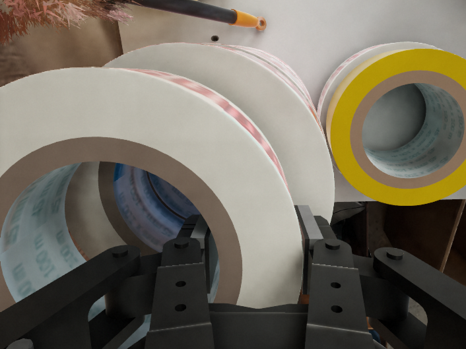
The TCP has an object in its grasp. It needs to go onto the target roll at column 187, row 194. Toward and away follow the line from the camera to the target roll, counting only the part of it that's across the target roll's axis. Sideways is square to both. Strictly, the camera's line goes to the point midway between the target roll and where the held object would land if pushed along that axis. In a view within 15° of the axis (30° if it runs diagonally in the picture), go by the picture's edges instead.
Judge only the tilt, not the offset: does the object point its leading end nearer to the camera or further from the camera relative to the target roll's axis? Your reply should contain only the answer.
Further

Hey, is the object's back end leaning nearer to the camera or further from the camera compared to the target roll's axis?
Nearer

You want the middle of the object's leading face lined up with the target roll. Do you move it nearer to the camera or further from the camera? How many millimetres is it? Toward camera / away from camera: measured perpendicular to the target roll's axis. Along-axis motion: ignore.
Nearer, 16.2 mm
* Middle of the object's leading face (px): x=146, y=218
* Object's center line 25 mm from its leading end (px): x=128, y=243
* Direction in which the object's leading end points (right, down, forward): [0.00, -0.24, 0.97]
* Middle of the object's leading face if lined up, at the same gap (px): x=178, y=205
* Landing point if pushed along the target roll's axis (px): x=157, y=206
